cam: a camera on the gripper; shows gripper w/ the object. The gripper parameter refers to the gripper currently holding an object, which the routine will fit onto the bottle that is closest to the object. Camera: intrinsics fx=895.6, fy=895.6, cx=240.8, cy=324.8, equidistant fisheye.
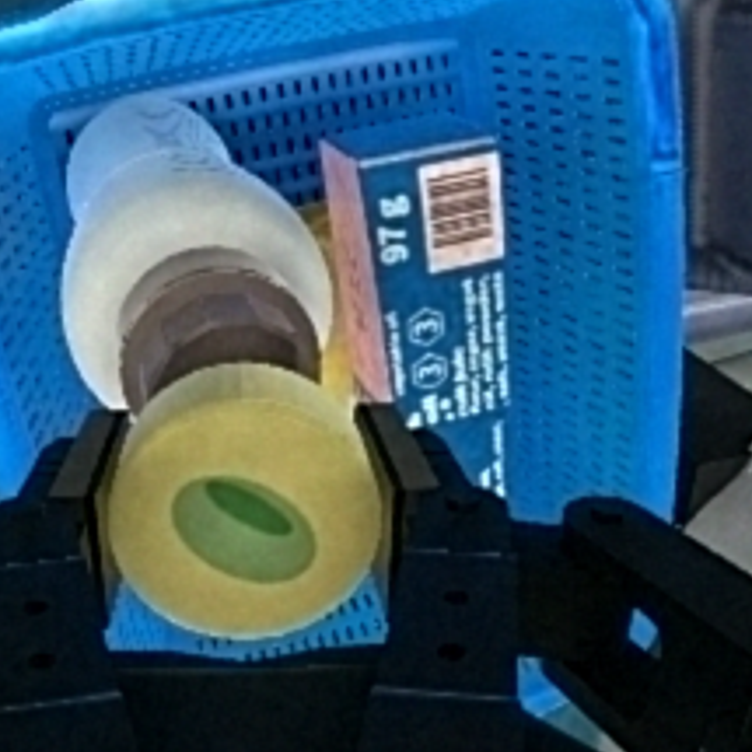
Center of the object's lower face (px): (243, 477)
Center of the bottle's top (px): (235, 401)
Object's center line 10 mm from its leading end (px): (244, 505)
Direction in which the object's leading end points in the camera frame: [-0.01, -0.28, 0.96]
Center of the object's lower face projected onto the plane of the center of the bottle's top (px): (217, 404)
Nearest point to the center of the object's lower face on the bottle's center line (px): (263, 474)

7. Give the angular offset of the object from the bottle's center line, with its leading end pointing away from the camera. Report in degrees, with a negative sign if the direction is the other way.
8

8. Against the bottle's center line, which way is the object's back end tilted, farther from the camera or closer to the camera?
Closer

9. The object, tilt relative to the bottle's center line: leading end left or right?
Right

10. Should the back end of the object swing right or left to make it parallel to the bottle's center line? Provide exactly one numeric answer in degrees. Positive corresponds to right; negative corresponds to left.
8

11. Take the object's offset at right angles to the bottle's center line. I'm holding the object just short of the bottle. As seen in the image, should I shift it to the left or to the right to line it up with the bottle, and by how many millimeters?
To the right, 3.3 mm

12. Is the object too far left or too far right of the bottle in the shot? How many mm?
Left, 3.3 mm
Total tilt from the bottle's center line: 11°
